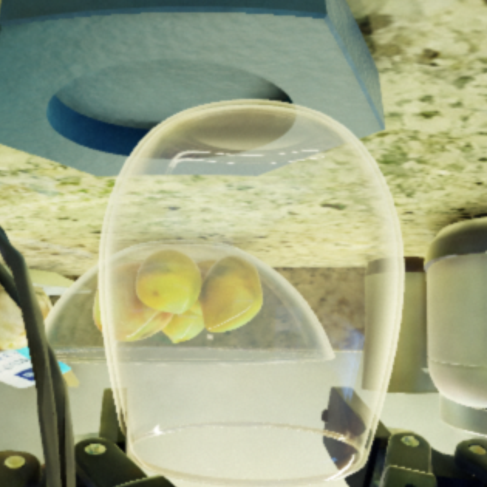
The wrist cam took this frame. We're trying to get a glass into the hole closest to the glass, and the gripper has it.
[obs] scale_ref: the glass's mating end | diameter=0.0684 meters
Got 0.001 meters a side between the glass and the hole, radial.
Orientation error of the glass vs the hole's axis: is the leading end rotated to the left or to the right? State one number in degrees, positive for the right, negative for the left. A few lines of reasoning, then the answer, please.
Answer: Leading end at [250, 130]
50 mm back along its center line: [251, 303]
If it were straight, that would be at [253, 303]
The difference has a component of 1.2 px to the left
At about 3.65 px/mm, that's 1.2 / 3.65 = 0.3 mm
Its tail end leans asin(0.3 / 50) = 0° that way
Answer: 0
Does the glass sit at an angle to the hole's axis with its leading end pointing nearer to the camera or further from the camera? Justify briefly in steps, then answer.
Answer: If it were straight, the glass would be seen about 67° from end-on
It's seen about 69° from end-on
Its tail end leans 69 - 67 = 2° further from the camera, so its leading end points nearer to the camera
Answer: Nearer
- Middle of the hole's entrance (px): [171, 119]
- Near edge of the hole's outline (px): [158, 59]
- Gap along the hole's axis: 2.8 mm
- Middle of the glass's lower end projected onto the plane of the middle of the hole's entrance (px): [250, 121]
